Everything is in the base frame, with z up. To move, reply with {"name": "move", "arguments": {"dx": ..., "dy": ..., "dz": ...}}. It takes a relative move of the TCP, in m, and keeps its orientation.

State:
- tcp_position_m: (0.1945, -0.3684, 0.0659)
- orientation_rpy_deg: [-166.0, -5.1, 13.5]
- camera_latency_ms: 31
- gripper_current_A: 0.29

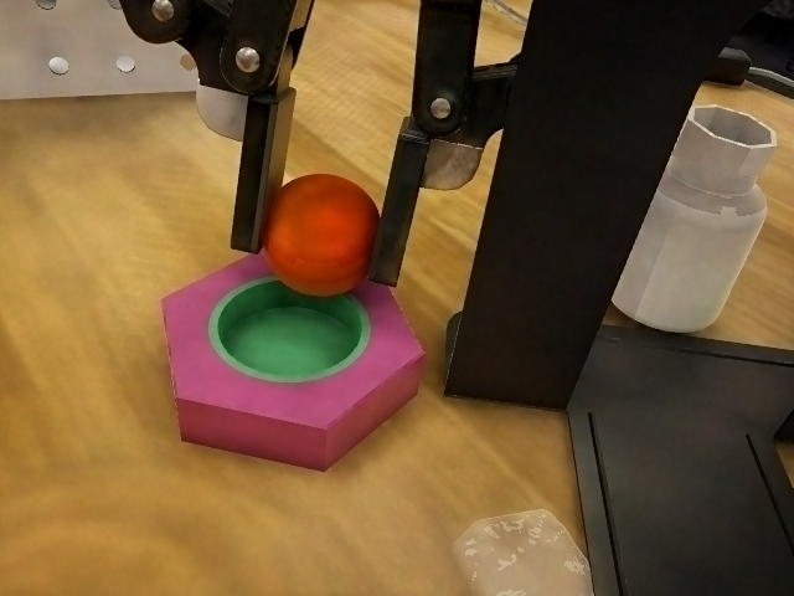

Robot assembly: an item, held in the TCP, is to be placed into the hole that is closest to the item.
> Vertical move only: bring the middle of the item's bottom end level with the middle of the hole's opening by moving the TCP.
{"name": "move", "arguments": {"dx": 0.0000, "dy": 0.0000, "dz": -0.0111}}

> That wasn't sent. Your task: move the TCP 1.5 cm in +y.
{"name": "move", "arguments": {"dx": 0.0000, "dy": 0.0150, "dz": 0.0000}}
